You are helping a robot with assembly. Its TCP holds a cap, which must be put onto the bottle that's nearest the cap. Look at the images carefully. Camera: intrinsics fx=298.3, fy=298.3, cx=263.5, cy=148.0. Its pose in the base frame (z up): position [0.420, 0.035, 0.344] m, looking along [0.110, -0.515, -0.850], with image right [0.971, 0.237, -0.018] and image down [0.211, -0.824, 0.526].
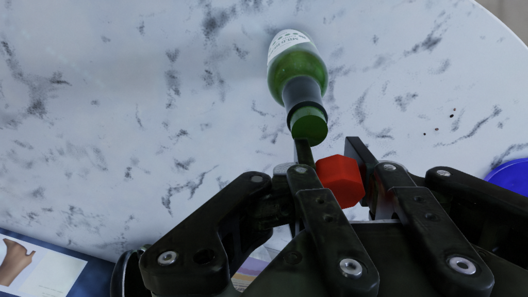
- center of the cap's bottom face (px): (333, 172)
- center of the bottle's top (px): (309, 131)
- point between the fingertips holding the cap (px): (324, 153)
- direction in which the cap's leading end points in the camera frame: [0.00, -0.67, 0.74]
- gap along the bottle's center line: 26.9 mm
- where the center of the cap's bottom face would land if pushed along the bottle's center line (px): (325, 143)
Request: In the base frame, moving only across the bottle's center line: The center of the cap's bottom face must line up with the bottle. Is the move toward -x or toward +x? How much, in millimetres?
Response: 10.9 mm -x
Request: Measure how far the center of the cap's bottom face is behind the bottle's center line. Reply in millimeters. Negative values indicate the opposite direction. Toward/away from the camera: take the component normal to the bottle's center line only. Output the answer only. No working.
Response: 10.3
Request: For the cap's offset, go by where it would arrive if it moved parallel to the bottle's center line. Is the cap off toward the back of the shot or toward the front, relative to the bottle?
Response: Toward the back
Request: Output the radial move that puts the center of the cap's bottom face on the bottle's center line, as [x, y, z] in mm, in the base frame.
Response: [-10.9, 5.3, 0.0]
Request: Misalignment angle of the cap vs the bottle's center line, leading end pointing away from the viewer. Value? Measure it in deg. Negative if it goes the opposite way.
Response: -10
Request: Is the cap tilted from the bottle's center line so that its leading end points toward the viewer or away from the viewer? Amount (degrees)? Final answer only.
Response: 10 degrees toward
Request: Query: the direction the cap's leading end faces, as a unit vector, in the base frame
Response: [-0.06, 0.17, -0.98]
